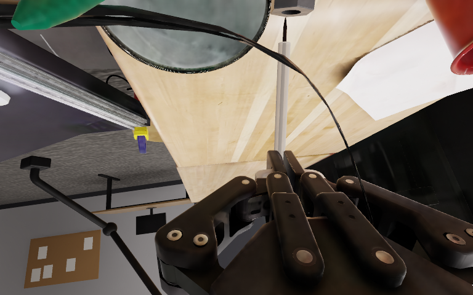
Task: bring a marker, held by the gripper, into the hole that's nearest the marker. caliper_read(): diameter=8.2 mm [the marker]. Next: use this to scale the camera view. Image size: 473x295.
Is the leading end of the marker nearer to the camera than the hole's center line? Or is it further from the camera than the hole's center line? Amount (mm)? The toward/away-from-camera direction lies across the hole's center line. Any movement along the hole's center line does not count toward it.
Unclear from this view: somewhere between 3 mm nearer and 9 mm further. I'd look again from closer, or from another side.
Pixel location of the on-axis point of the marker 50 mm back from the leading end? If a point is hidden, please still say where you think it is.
(282, 94)
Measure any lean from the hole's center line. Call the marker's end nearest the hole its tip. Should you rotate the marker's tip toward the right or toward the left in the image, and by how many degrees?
Toward the right, 3°
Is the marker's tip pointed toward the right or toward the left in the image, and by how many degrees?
Toward the left, 3°
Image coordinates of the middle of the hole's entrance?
(291, 12)
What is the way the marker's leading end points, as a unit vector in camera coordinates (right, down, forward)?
[0.01, -0.98, -0.18]
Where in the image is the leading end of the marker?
(285, 17)
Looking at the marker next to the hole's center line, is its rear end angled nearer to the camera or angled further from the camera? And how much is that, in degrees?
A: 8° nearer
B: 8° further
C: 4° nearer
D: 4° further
A
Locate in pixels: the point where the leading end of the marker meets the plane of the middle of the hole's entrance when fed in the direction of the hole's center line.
(285, 13)
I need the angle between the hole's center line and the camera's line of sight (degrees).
78°
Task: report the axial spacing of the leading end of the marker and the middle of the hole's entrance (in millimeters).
3 mm
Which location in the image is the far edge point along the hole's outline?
(290, 14)
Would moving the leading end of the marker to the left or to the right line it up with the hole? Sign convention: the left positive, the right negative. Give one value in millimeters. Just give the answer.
-3
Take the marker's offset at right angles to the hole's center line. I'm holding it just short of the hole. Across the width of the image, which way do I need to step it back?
To the right.
